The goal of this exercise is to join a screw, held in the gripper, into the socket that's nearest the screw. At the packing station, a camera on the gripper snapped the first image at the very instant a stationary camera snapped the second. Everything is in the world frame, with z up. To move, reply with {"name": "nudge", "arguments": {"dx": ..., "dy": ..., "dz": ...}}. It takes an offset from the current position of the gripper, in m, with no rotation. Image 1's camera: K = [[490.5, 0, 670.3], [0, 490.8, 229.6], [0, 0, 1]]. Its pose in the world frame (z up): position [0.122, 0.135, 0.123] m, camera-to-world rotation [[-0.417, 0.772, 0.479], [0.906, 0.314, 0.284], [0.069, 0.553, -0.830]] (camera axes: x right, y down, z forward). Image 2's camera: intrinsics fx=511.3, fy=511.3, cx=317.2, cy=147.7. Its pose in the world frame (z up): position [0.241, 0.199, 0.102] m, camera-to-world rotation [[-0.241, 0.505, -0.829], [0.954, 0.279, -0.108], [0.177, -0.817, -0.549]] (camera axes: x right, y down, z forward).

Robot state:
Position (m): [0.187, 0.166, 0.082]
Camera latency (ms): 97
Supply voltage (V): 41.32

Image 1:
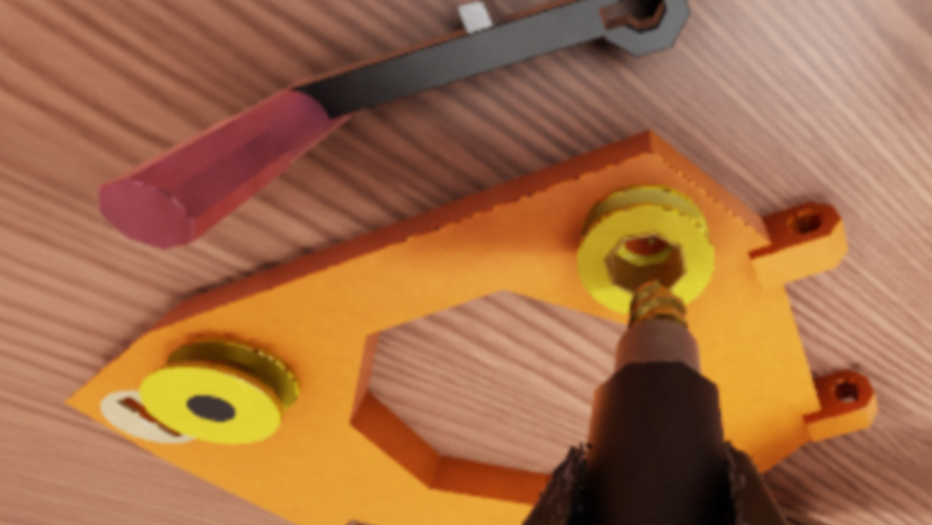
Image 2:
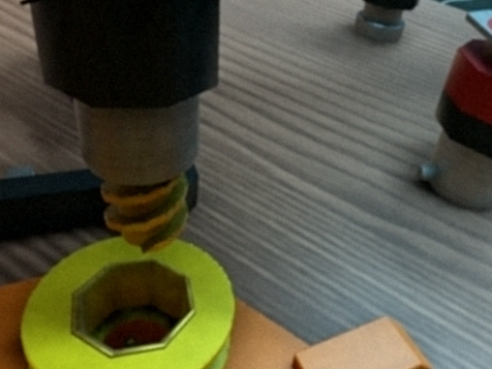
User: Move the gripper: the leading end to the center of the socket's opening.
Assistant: {"name": "nudge", "arguments": {"dx": 0.003, "dy": -0.001, "dz": -0.015}}
